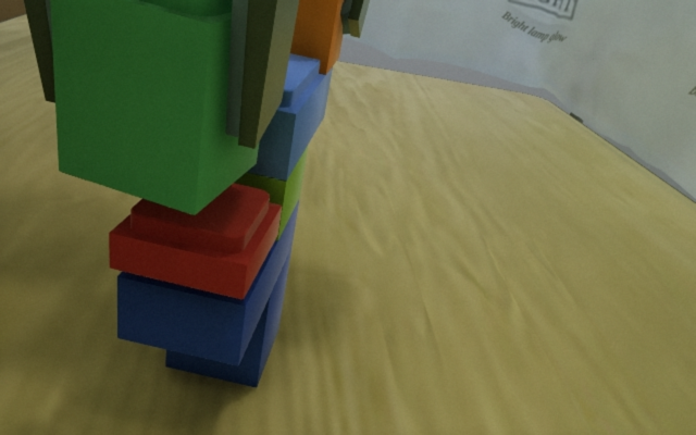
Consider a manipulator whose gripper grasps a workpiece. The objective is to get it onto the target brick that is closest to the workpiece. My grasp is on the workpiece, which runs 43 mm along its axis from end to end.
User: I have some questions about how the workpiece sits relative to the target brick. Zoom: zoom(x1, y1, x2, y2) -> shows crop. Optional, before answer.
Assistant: zoom(0, 0, 410, 410)
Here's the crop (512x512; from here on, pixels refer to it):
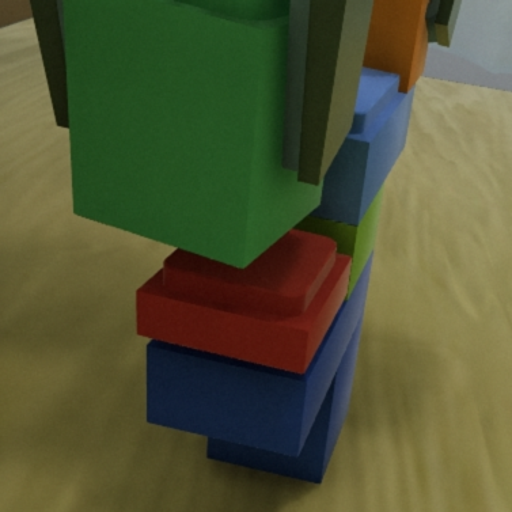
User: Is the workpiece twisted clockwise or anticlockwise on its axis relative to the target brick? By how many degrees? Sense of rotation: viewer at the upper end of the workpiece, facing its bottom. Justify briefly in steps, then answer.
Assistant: Across its bottom, its midline runs from x=132, y=185 to x=286, y=233
Matched to the target brick, that would run from x=126, y=188 to x=290, y=229
So it's rolled about 7° clockwise
=> Clockwise, 7 degrees
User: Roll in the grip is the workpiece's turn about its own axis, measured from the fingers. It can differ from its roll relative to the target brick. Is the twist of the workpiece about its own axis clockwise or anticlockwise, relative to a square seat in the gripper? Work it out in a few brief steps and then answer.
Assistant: Across its bottom, its midline runs from x=132, y=185 to x=286, y=233
Square in the fingers, that would run from x=124, y=189 to x=290, y=228
So it's rolled about 9° clockwise
=> Clockwise
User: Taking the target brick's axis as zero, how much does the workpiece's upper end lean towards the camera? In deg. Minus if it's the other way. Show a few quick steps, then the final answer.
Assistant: If it were straight, the workpiece would be seen about 66° from end-on
It's seen about 64° from end-on
Its upper end leans 66 - 64 = 2° nearer to the camera, so its bottom points further from the camera
=> 2
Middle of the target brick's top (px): x=256, y=250
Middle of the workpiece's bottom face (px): x=207, y=209
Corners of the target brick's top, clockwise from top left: x=155, y=264, x=218, y=210, x=341, y=238, x=302, y=298
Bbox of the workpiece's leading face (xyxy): [72, 161, 320, 270]
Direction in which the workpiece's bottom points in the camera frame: [-0.20, 0.86, 0.47]
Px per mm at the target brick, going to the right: 5.3
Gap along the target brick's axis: 7.4 mm
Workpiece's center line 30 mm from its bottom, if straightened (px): x=214, y=45
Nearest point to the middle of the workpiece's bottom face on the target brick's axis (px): x=259, y=215
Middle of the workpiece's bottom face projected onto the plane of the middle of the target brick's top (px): x=206, y=244
